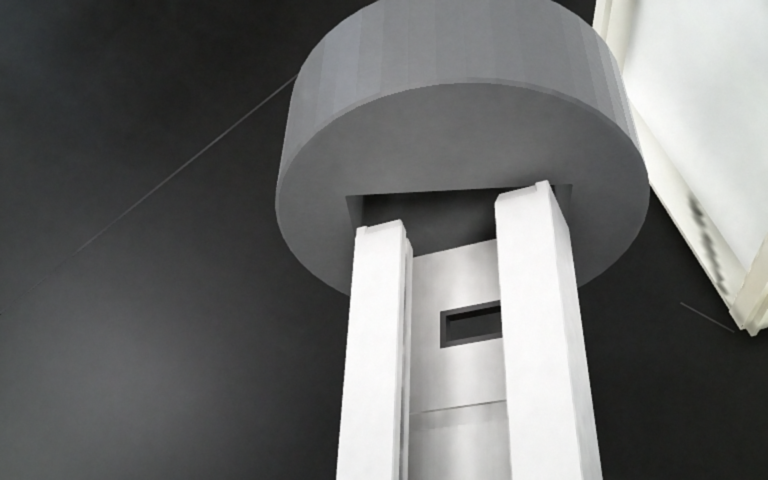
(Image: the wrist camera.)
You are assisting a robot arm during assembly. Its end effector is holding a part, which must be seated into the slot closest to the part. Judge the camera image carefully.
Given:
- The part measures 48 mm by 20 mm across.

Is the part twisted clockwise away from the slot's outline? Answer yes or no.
No
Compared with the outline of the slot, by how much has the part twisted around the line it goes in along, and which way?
Anticlockwise, 18.8°.
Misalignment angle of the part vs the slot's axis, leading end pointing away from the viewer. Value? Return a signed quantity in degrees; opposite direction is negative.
-1.7
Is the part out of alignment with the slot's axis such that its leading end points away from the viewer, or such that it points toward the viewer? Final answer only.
toward
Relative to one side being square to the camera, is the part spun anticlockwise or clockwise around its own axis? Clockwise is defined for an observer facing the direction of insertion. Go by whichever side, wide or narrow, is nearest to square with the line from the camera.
anticlockwise
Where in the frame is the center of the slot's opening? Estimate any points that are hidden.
(458, 223)
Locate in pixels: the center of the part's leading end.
(461, 227)
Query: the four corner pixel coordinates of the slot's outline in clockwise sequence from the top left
(344, 195), (572, 183), (563, 248), (359, 257)
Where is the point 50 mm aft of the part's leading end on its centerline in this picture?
(466, 423)
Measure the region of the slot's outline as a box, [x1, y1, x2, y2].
[344, 183, 572, 257]
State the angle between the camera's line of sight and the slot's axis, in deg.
51.2 degrees
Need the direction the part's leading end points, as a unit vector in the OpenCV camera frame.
[0.04, -0.81, 0.58]
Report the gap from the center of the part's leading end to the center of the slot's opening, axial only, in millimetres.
1.4 mm
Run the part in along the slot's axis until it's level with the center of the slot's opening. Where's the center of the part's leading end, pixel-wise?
(461, 223)
